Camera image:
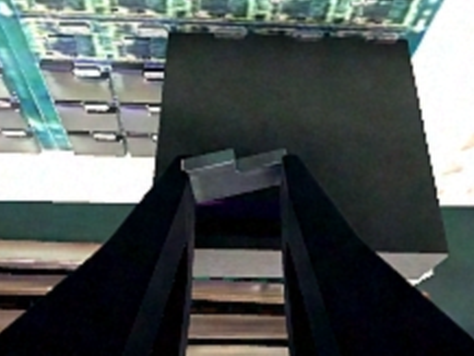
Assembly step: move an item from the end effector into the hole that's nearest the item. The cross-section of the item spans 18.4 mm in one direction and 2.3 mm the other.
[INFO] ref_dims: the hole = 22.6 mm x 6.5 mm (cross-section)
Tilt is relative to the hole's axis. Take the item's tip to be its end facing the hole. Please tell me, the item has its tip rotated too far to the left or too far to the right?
Too far to the right.

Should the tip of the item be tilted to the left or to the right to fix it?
The tip should be tilted to the left.
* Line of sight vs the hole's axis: 16 degrees

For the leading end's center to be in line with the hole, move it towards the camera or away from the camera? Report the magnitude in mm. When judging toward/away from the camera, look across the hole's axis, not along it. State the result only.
1.9 mm towards

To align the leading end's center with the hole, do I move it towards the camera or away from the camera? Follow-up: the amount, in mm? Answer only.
1.9 mm towards
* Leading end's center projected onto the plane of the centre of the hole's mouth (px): (235, 206)
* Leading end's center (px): (238, 188)
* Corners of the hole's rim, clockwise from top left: (192, 200), (299, 203), (301, 235), (190, 233)

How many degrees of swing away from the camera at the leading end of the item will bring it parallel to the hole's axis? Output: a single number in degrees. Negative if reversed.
-4

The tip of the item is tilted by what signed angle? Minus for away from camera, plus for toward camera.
-4°

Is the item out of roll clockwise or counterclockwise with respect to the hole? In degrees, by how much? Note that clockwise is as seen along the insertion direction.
13 degrees counterclockwise

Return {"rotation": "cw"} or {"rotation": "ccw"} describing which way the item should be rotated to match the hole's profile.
{"rotation": "cw"}
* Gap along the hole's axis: 11.4 mm
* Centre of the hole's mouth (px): (246, 217)

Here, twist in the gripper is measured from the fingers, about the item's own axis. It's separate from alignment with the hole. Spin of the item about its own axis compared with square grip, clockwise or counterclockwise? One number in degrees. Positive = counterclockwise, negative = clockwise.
12
